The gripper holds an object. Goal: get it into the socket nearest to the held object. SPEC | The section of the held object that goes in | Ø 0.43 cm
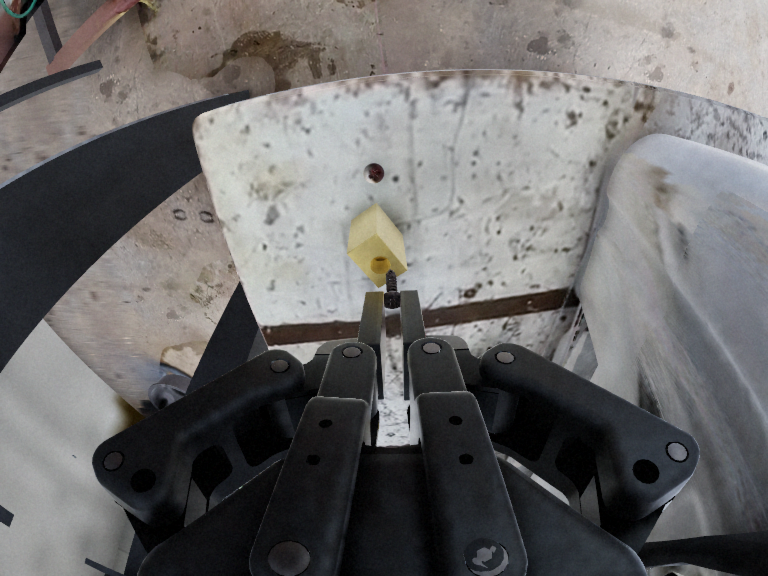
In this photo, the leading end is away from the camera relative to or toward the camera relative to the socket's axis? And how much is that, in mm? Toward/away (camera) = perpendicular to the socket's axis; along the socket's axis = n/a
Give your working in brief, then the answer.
Leading end at [390, 269], socket at [380, 265]
Gap along the axis ≈ 1.4 mm
Pushed straight in, it lands at [390, 268]
Its miss has a component of 3.1 px away from the camera
Scale that way ≈ 2.11 px/mm
Offset = 3.1 / 2.11 = 1.5 mm
=> 1.5 mm away
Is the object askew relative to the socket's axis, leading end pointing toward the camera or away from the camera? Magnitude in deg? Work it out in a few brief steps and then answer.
If it were straight, the object would be seen about 32° from end-on
It's seen about 50° from end-on
Its rear end leans 50 - 32 = 18° away from the camera, so its leading end points toward the camera
=> 18° toward
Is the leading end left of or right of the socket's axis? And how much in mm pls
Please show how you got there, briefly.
Leading end at [390, 269], socket at [380, 265]
Gap along the axis ≈ 1.4 mm
Pushed straight in, it lands at [390, 268]
Its miss has a component of 9.9 px right
Scale that way ≈ 2.49 px/mm
Offset = 9.9 / 2.49 = 4.0 mm
=> 4.0 mm right
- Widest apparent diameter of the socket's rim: 21 px
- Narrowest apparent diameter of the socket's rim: 17 px
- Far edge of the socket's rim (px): [380, 274]
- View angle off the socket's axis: 32°
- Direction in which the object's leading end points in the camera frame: [-0.03, -0.80, 0.60]
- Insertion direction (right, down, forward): [-0.02, -0.58, 0.82]
